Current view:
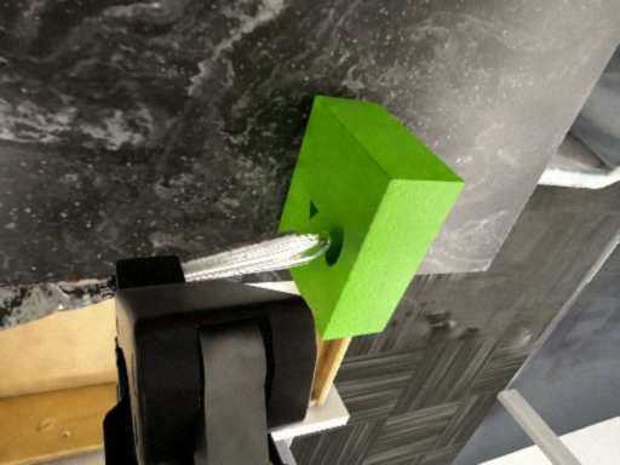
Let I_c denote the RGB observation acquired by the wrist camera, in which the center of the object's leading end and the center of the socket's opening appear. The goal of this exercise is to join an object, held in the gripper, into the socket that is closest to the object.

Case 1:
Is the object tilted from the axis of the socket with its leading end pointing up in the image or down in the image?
Up
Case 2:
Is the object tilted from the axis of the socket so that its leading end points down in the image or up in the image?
Up
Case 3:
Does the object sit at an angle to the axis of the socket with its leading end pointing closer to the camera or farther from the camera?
Farther
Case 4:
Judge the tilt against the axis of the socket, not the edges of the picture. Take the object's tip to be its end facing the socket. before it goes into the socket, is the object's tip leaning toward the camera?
no
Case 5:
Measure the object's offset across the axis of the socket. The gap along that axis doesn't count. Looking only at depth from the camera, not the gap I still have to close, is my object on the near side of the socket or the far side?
It's on the far side.
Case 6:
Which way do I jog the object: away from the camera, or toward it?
toward
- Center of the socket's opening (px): (334, 245)
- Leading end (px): (329, 241)
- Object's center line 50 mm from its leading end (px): (237, 257)
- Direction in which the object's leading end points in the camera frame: [0.81, -0.13, 0.57]
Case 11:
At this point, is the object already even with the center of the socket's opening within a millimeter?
Yes
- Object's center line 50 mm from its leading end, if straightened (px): (230, 244)
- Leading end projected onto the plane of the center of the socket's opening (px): (330, 241)
